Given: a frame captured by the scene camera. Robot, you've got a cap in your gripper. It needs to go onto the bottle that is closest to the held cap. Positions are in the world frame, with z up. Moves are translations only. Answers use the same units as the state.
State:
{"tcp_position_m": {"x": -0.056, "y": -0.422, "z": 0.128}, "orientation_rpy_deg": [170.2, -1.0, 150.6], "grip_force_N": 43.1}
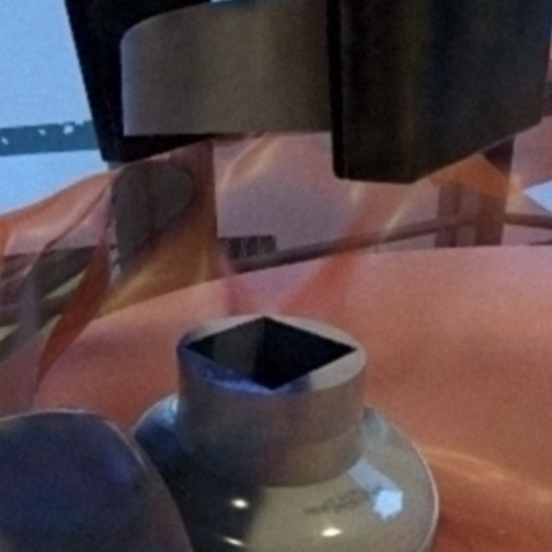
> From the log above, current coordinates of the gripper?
{"x": -0.056, "y": -0.422, "z": 0.128}
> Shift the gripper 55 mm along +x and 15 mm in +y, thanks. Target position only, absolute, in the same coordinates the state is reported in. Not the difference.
{"x": -0.001, "y": -0.407, "z": 0.128}
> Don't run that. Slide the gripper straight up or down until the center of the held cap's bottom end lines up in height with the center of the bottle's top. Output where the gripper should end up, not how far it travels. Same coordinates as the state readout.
{"x": -0.056, "y": -0.422, "z": 0.093}
